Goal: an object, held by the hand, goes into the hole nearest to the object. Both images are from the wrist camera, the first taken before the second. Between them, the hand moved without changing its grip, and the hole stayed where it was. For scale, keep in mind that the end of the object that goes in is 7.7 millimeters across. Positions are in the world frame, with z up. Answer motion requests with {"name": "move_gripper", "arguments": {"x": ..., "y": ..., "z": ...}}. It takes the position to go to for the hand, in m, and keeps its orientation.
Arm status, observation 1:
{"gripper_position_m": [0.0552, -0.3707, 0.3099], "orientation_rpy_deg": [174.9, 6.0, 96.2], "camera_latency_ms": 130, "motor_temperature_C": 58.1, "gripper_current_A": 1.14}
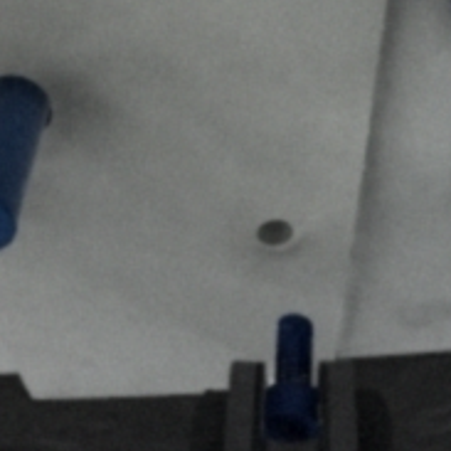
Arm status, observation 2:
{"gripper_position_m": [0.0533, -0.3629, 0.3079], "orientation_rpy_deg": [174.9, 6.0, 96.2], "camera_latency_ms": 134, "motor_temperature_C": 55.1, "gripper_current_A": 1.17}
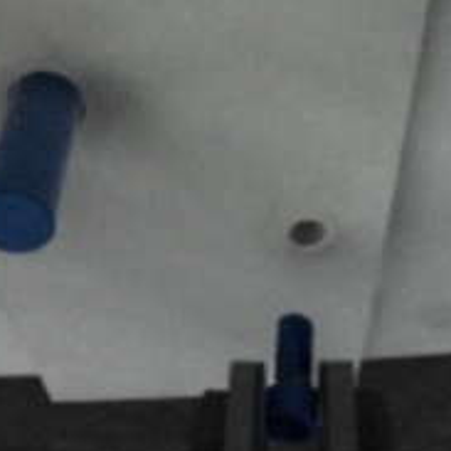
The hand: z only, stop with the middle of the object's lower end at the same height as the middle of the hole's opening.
{"name": "move_gripper", "arguments": {"x": 0.0533, "y": -0.3629, "z": 0.2781}}
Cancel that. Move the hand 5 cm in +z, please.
{"name": "move_gripper", "arguments": {"x": 0.0533, "y": -0.3629, "z": 0.3579}}
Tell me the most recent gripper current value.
1.17 A
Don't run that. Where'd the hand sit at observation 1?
[0.0552, -0.3707, 0.3099]
